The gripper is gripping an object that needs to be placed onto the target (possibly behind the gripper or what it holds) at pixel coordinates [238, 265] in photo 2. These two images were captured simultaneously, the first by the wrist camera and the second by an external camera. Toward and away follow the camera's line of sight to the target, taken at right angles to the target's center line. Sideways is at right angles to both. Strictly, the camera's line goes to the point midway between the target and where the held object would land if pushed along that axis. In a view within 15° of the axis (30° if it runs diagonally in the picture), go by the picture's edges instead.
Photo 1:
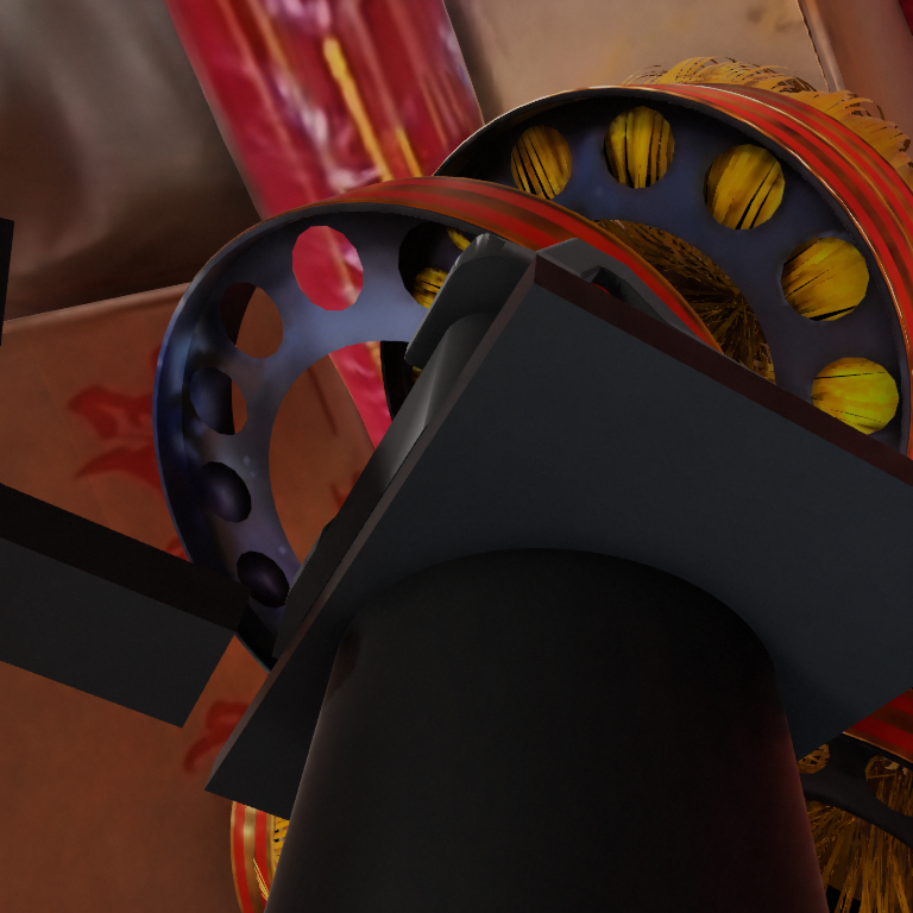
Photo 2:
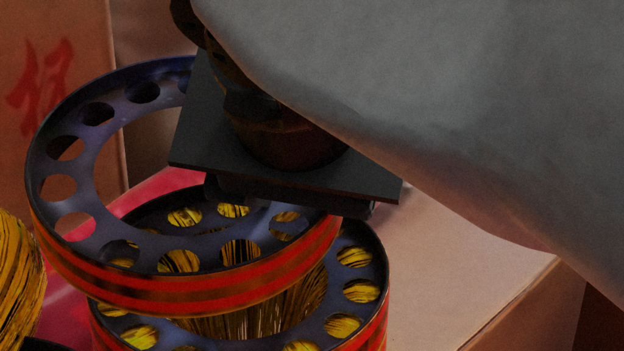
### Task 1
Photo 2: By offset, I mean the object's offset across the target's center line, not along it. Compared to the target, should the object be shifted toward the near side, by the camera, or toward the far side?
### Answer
Toward the near side, 15 mm.

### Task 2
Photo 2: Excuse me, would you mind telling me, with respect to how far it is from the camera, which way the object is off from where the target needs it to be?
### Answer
Too far from the camera

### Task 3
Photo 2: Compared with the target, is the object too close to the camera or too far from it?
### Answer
Too far

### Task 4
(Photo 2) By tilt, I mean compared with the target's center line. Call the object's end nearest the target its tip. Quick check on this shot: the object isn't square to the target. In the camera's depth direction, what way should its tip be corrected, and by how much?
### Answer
Toward the camera, 10.1°

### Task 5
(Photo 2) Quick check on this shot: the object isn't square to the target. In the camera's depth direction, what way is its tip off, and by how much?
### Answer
Away from the camera, 10.1°

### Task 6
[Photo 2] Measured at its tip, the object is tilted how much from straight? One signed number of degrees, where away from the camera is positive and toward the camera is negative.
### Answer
+10.1°

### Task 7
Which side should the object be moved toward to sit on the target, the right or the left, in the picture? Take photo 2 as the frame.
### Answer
right

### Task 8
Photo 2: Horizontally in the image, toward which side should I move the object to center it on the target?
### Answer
The right.
